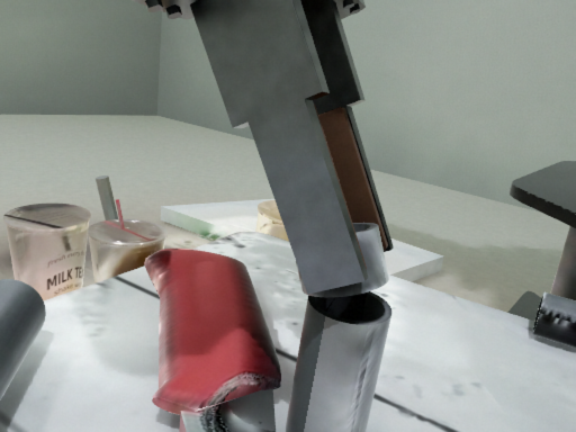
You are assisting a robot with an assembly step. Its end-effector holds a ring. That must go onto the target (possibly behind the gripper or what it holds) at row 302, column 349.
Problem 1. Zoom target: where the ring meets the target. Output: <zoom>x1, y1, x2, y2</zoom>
<zoom>280, 220, 430, 370</zoom>
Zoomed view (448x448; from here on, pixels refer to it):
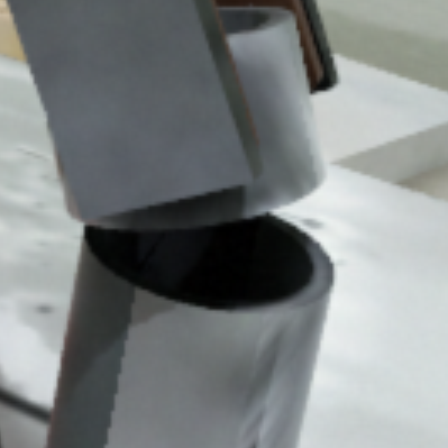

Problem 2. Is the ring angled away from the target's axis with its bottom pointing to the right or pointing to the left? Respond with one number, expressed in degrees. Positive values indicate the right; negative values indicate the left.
19.2

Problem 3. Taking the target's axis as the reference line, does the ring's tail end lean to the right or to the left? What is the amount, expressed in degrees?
19.2° left

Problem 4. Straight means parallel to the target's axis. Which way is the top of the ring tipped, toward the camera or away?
away

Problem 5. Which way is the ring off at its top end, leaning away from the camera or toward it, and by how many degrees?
Away from the camera, 8.7°

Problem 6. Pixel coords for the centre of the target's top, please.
(207, 245)

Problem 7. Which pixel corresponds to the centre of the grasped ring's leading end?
(198, 195)

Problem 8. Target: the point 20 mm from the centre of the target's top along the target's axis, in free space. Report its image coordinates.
(240, 55)

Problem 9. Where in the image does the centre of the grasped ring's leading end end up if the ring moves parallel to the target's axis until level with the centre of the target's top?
(190, 238)
